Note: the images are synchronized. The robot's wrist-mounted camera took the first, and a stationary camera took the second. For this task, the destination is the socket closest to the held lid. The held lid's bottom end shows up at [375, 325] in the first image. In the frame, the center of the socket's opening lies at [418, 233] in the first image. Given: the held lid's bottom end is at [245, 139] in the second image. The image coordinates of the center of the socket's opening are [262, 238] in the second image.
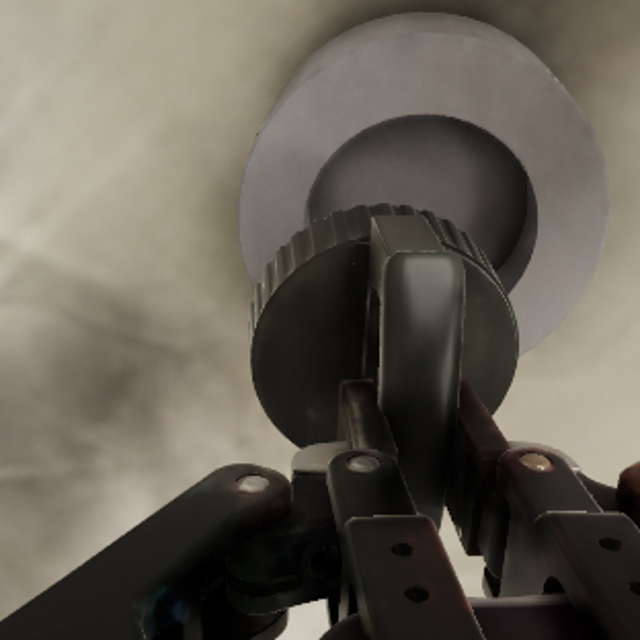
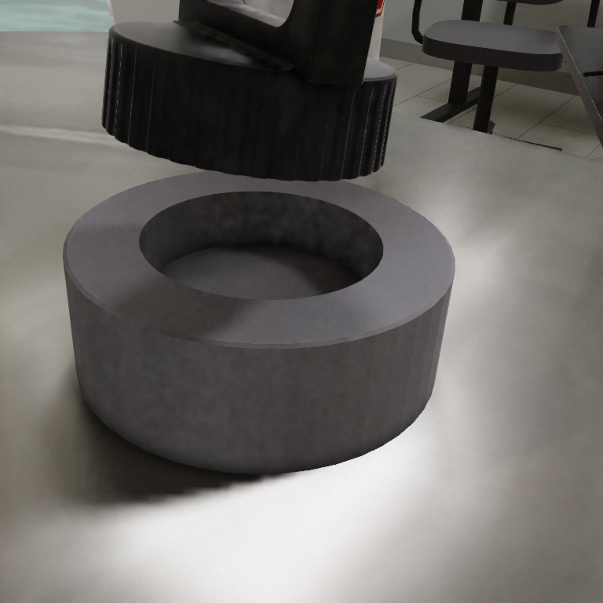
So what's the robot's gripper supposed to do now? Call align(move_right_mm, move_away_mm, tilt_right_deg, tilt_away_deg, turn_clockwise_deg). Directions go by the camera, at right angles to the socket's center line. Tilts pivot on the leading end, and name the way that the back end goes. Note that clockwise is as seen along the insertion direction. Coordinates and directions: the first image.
align(13.3, -11.7, -8, 2, 0)
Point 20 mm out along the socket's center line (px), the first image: [421, 260]
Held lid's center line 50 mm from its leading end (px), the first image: [403, 427]
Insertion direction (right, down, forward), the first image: [0.07, -0.55, 0.83]
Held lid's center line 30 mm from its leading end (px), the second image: [261, 11]
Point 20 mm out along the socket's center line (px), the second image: [264, 173]
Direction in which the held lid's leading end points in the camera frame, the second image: [-0.15, 0.90, 0.42]
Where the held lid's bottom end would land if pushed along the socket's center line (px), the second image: [243, 265]
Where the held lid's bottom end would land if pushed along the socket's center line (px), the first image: [376, 271]

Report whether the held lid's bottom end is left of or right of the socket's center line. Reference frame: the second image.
Left

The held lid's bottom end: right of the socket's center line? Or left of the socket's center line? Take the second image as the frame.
Left
